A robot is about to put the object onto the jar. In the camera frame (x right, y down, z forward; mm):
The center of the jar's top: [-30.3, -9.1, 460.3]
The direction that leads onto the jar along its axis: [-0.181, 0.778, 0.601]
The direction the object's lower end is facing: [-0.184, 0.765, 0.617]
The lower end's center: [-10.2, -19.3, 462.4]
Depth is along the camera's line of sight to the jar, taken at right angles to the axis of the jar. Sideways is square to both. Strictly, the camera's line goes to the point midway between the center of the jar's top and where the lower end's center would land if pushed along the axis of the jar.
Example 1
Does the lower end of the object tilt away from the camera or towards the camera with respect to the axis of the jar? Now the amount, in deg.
away, 1°
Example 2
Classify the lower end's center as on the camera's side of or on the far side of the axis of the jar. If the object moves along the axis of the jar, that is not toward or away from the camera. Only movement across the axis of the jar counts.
far side
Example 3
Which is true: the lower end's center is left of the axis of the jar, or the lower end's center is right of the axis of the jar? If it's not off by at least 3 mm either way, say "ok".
right
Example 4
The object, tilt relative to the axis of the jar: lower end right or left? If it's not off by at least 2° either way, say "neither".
neither
